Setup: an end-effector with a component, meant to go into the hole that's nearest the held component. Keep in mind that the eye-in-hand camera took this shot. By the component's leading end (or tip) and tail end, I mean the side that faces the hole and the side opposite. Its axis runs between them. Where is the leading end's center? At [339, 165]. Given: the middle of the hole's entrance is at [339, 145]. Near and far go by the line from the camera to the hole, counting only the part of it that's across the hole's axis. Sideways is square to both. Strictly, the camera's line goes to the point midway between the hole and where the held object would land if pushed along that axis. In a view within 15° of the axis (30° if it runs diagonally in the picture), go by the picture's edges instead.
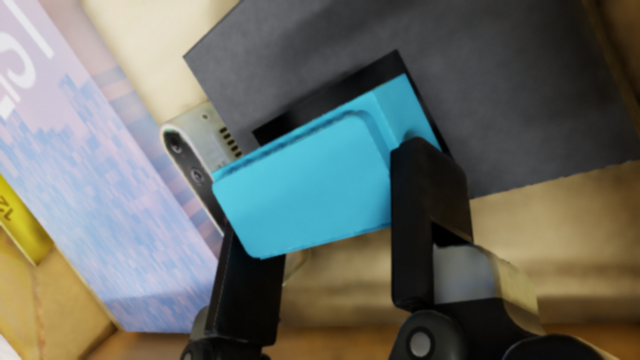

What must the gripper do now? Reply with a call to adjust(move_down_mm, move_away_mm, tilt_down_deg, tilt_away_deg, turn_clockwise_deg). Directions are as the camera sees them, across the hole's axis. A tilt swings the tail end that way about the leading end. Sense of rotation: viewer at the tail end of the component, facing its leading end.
adjust(-4.8, 5.3, 3, 5, 0)
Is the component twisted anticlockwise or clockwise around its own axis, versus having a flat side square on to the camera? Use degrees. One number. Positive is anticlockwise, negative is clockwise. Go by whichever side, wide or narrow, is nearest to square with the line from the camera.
-12
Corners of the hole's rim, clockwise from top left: [251, 131], [396, 48], [456, 164], [300, 212]
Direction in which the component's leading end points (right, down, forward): [0.53, -0.39, 0.76]
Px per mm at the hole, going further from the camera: 2.3
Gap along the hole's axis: 12.3 mm
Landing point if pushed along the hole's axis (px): [358, 148]
